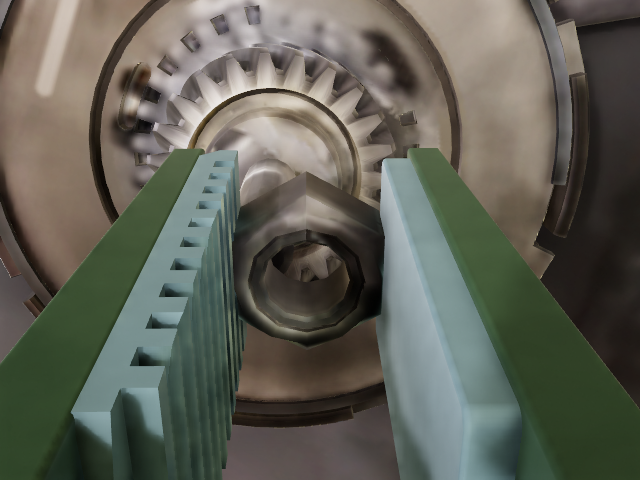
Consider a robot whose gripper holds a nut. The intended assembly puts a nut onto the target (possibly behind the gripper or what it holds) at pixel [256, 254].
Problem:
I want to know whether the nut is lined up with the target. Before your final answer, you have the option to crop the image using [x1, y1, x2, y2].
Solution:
[200, 90, 490, 380]
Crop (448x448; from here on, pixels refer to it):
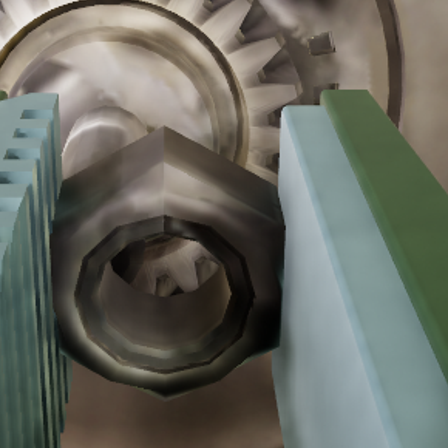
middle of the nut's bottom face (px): x=165, y=244
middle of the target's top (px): x=88, y=253
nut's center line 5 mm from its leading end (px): x=164, y=274
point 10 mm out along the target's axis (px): x=78, y=301
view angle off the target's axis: 21°
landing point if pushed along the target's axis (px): x=165, y=231
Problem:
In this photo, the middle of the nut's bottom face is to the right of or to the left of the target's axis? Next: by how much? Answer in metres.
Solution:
0.0060 m right
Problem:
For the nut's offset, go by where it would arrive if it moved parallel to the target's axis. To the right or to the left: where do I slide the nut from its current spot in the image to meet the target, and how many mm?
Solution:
To the left, 6.0 mm
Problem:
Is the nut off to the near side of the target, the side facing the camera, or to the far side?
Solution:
near
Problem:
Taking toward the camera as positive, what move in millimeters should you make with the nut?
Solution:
-2.5 mm
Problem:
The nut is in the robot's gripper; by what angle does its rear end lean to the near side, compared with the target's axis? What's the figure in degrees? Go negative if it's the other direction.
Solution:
-7
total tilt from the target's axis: 7°
